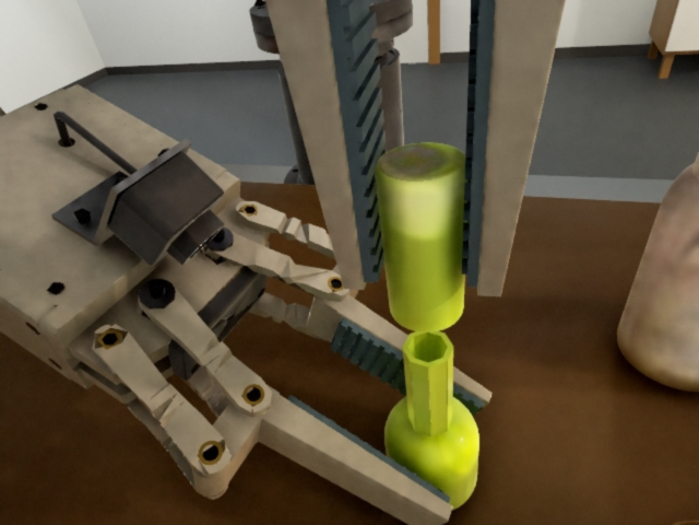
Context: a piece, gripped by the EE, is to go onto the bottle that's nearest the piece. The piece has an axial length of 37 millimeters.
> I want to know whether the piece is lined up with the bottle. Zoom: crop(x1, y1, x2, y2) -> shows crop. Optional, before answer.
crop(240, 60, 610, 430)
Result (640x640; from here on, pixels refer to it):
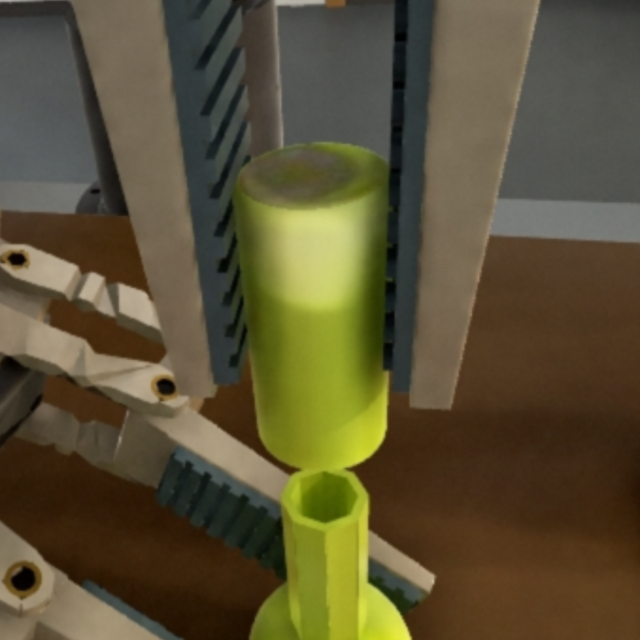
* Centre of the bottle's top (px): (324, 495)
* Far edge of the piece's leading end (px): (320, 386)
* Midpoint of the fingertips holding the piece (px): (316, 326)

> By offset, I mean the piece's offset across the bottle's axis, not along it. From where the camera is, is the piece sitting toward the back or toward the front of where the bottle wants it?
front

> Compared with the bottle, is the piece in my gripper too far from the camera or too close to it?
It's too close to the camera.

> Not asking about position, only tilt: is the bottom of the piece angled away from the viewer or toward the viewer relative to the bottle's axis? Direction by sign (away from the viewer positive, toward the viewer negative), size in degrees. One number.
-1
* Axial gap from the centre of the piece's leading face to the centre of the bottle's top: 17.2 mm
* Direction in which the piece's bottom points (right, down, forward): [0.13, 0.78, 0.61]
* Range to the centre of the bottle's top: 12.3 cm
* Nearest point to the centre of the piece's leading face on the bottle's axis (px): (321, 411)
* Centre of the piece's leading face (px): (321, 428)
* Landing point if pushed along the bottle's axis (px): (323, 512)
